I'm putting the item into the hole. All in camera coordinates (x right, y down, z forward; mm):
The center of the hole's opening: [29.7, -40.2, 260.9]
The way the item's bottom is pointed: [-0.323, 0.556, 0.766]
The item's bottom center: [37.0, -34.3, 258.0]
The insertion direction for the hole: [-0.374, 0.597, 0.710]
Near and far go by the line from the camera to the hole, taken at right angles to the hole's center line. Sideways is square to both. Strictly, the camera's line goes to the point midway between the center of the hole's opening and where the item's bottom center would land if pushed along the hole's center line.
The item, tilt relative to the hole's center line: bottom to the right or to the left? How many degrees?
right, 1°

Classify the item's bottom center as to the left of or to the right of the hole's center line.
right

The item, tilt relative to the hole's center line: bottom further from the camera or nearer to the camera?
further

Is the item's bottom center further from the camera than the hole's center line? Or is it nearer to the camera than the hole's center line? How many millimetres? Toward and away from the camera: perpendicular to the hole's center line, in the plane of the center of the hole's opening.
nearer, 2 mm
